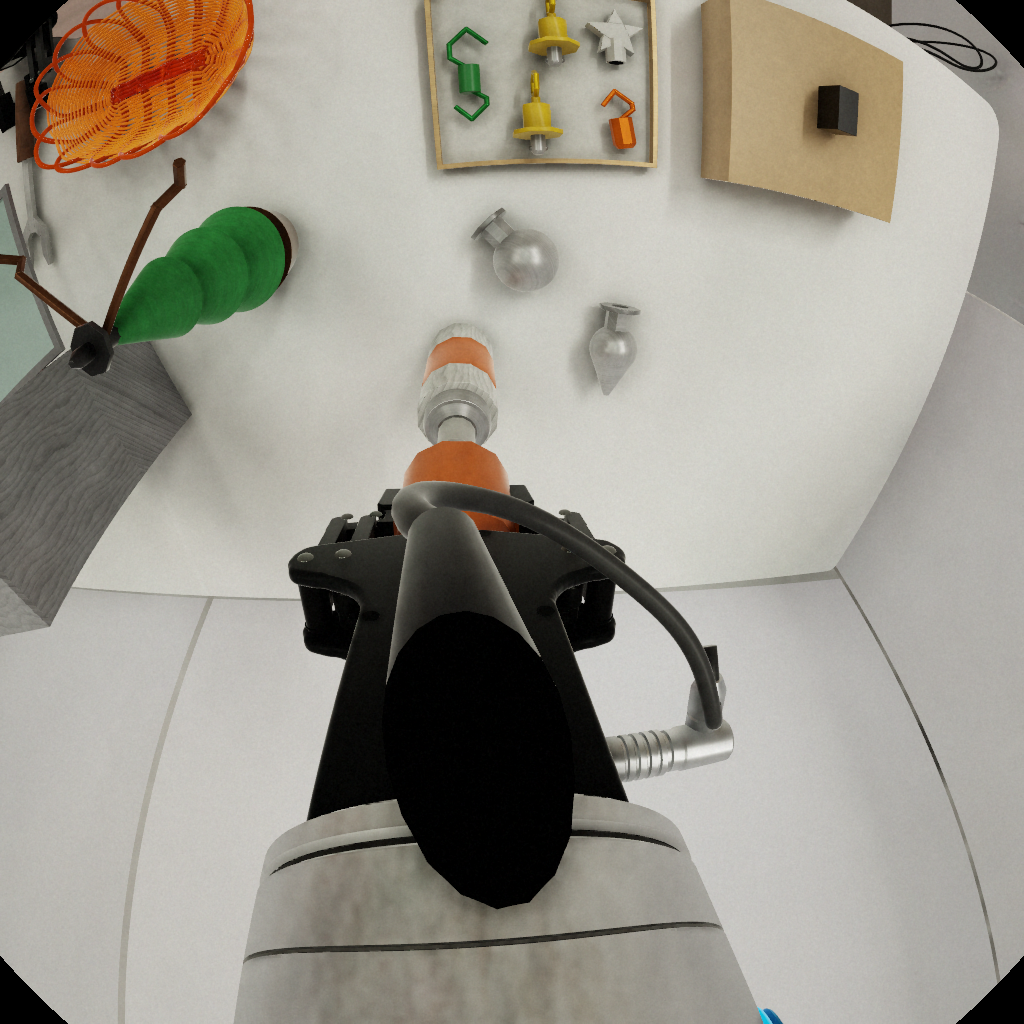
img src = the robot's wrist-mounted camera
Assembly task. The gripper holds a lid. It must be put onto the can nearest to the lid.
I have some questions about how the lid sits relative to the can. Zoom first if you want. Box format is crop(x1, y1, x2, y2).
crop(370, 370, 520, 520)
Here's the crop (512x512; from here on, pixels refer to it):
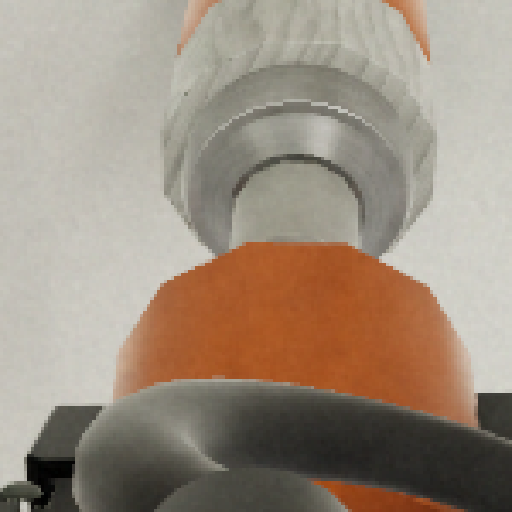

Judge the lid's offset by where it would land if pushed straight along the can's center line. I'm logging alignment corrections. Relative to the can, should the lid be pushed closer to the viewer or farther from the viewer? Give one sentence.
It should be pushed farther from the viewer.

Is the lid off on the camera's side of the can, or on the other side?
the camera's side

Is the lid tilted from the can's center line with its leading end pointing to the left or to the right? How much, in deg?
Left, 1.3°
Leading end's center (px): x=293, y=387
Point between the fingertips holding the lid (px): x=294, y=480
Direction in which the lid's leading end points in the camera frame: [-0.10, -0.66, 0.74]
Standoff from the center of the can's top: 26.6 mm
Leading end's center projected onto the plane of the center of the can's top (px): x=297, y=265
